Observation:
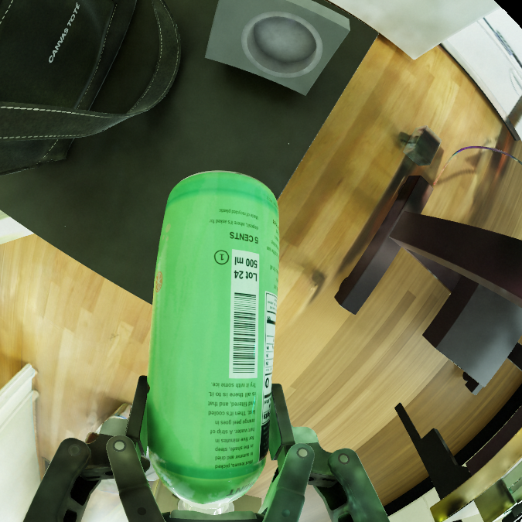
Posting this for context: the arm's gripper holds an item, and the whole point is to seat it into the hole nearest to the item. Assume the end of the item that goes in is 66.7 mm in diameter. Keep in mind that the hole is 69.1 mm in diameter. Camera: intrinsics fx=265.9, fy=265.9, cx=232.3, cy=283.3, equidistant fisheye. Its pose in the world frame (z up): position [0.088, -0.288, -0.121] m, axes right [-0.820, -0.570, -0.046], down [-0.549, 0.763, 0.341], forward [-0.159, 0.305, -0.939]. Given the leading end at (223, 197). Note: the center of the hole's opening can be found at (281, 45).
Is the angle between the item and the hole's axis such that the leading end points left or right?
left
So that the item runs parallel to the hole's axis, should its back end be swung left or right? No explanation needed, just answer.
left
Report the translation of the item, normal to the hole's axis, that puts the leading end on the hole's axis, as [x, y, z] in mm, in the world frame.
[3.6, -7.0, 12.3]
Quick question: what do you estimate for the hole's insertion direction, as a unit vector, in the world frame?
[0.25, -0.81, -0.53]
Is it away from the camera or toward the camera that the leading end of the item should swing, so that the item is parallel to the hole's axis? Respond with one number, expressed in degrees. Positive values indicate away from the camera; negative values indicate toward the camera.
-3
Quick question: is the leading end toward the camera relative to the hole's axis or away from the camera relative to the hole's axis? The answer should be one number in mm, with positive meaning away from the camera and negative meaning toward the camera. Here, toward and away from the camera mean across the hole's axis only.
14.4
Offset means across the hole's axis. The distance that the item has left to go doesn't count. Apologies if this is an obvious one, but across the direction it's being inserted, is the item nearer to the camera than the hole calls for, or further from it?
further
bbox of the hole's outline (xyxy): [246, 16, 316, 73]
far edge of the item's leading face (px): (216, 218)
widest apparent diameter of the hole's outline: 71 px
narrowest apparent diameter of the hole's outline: 55 px
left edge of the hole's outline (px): (247, 34)
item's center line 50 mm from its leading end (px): (217, 276)
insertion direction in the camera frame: [0.28, -0.94, 0.22]
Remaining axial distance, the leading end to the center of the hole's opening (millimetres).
Unclear at this size: probably 161 to 192 mm. A closer look would help.
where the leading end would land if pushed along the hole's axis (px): (278, 57)
